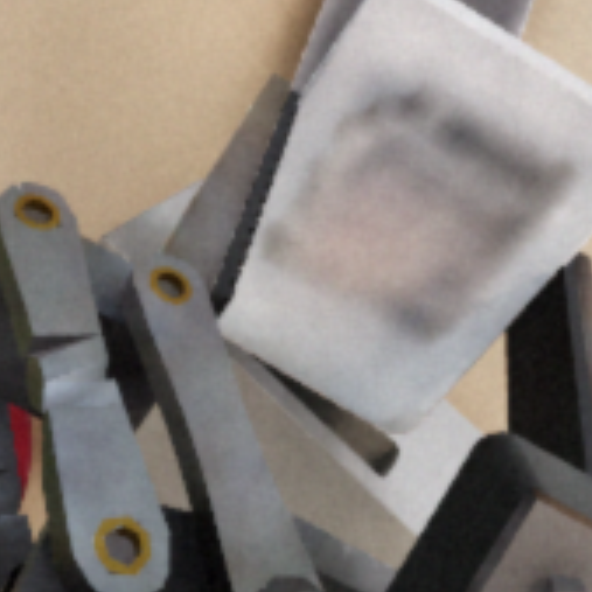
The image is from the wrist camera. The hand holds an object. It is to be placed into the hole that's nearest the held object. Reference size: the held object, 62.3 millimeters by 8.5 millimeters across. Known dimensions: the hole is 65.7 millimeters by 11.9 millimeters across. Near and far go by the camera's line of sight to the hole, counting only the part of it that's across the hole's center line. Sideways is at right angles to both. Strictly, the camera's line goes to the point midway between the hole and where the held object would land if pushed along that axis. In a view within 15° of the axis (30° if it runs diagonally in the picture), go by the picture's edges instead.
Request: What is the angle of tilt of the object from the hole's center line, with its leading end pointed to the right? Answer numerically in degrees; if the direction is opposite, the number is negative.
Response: -1

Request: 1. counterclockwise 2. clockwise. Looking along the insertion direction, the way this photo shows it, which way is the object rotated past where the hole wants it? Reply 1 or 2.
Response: 1

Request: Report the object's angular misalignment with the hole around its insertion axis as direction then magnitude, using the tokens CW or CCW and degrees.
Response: CCW 19

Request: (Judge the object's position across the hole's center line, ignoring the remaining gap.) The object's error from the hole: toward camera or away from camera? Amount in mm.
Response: Toward camera, 9.6 mm.

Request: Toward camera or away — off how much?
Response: 9.6 mm toward the camera.

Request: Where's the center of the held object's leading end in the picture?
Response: (287, 362)

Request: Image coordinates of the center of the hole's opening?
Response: (288, 365)

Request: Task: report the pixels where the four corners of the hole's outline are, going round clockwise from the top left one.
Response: (174, 282), (202, 262), (404, 450), (383, 480)

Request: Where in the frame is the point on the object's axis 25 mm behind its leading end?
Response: (344, 290)

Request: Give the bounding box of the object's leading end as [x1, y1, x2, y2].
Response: [173, 292, 395, 434]

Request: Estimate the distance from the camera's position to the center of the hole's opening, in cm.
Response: 24.6 cm

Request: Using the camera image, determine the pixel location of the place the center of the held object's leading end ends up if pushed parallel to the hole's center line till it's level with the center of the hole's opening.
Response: (269, 387)
